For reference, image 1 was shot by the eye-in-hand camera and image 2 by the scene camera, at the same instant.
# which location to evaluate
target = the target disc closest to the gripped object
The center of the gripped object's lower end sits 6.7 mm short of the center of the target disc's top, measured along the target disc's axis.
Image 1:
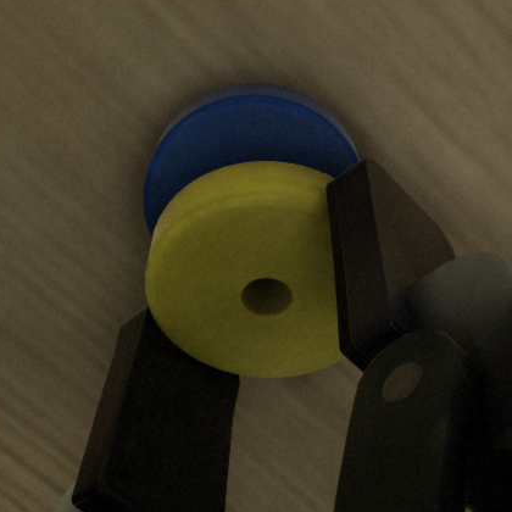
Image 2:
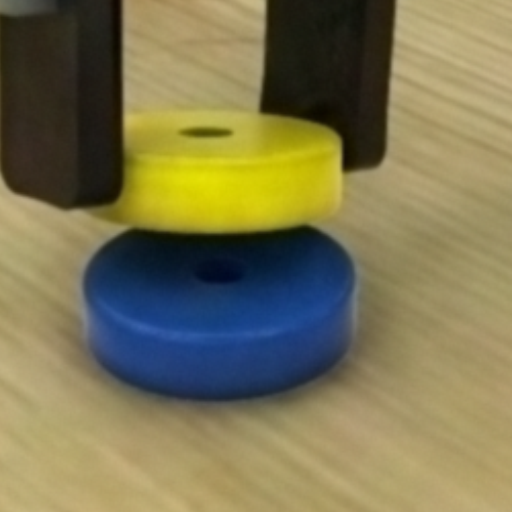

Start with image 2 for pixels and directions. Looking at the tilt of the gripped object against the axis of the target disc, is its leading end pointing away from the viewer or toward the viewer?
Toward
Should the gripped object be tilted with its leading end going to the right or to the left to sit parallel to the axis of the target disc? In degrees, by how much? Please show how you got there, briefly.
Leading end at (205, 205)
10 mm back along its center line: (206, 134)
If it were straight, that would be at (203, 139)
The difference has a component of 3.0 px to the right
At about 7.38 px/mm, that's 3.0 / 7.38 = 0.4 mm
Its rear end leans asin(0.4 / 10) = 2° that way, so its leading end points to the left
Answer: 2° right
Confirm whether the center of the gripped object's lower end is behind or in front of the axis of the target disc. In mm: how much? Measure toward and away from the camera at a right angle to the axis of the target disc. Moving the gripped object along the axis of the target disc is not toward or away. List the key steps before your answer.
Image 2: leading end at (205, 205), target disc at (218, 268)
Image 1: leading end at (266, 253), target disc at (253, 206)
Let g be the gap along the axis, d the offset away from image 2's camera, and s the offset to the right in image 2
s ≈ -1.5 mm
In image 2 it looks 8.7 mm out along the axis: 0.88 g + 0.48 d = 8.7
In image 1 it looks 7.4 mm out along the axis: 0.37 g + 0.91 d + 0.2 s = 7.4
Solving: g = 6.8 mm, d = 5.7 mm
Answer: 5.7 mm behind
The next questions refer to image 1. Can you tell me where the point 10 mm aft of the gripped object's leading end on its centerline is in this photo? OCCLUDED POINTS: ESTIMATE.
(265, 296)
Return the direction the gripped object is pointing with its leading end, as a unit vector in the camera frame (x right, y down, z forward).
[0.06, -0.58, 0.82]
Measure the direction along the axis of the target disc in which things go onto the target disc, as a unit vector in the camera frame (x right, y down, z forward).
[0.07, -0.34, 0.94]
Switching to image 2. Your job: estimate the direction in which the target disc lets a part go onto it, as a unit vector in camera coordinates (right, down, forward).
[0.04, 0.89, 0.46]
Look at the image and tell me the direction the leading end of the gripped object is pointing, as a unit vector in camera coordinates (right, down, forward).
[-0.01, 0.98, 0.22]
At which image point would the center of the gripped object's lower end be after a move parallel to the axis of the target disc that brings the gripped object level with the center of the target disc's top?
(207, 249)
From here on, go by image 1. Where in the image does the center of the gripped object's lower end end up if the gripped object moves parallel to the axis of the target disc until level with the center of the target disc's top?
(267, 236)
